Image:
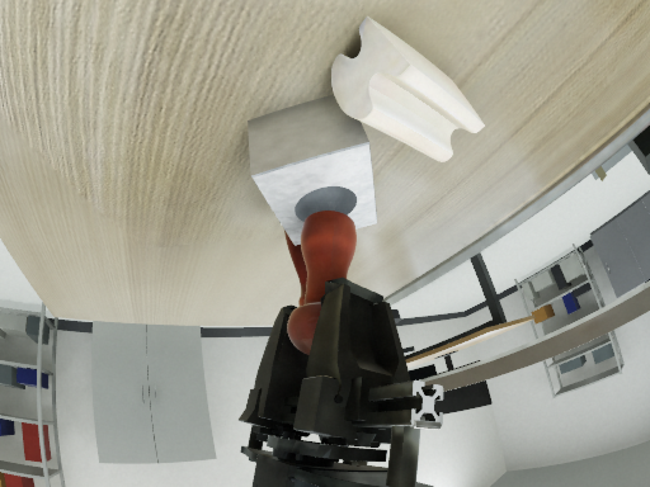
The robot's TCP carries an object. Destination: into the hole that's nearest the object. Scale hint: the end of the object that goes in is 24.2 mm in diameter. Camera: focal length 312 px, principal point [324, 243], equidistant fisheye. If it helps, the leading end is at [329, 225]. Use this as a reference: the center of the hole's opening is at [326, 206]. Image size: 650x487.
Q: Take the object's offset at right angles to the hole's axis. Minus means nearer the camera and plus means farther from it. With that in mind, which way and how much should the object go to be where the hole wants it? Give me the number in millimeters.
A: -9.2 mm
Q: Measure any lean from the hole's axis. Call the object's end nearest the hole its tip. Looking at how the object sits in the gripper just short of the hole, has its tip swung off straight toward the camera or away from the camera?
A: Its tip has swung 6° away from the camera.
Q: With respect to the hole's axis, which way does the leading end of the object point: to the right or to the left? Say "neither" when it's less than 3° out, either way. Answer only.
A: right
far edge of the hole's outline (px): [330, 222]
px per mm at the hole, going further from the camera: 1.3
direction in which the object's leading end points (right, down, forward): [0.04, -0.84, 0.54]
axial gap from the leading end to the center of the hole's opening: 4.2 mm
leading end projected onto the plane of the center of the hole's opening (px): [327, 218]
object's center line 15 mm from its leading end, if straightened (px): [336, 255]
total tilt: 14°
